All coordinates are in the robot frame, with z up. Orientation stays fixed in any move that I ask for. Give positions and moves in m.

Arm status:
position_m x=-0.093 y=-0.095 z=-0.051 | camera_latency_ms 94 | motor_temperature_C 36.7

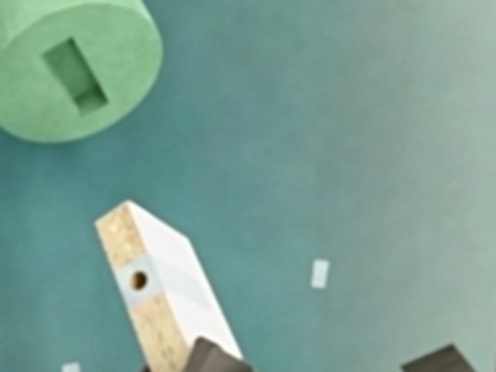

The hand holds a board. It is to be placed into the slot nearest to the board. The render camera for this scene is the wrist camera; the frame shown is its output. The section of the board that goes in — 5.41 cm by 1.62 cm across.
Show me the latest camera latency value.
94 ms
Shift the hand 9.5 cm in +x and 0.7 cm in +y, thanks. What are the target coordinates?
x=0.002 y=-0.088 z=-0.051
